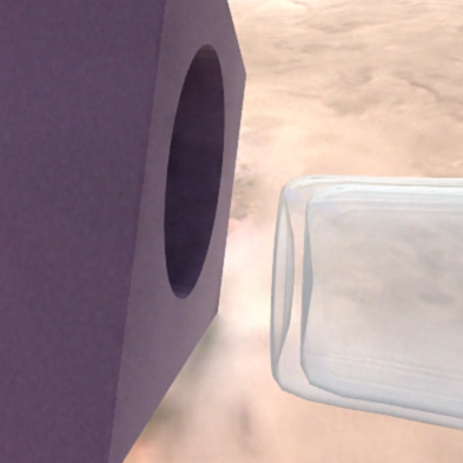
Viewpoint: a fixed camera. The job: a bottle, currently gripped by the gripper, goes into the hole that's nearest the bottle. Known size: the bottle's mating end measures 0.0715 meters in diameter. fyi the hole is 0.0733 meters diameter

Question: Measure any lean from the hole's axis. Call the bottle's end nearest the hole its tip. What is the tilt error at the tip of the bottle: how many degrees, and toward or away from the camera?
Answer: 5° away from the camera
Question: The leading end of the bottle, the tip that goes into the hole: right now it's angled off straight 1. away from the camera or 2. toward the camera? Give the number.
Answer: 1
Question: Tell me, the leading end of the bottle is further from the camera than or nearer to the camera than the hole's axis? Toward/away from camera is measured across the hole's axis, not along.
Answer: Further
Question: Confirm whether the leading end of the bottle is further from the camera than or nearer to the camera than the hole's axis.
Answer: Further
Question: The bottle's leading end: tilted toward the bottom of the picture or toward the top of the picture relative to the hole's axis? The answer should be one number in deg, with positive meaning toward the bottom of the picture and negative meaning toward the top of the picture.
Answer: 4
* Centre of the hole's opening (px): (202, 174)
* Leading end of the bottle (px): (279, 277)
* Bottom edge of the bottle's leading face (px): (275, 377)
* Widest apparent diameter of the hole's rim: 257 px
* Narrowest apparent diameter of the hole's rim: 54 px
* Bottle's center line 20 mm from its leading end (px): (343, 284)
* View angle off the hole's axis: 78 deg
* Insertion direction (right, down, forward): [-0.95, -0.11, 0.28]
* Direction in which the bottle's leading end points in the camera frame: [-0.94, -0.03, 0.35]
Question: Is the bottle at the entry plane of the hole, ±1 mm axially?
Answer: No
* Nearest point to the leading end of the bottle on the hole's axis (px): (292, 183)
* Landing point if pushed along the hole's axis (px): (206, 265)
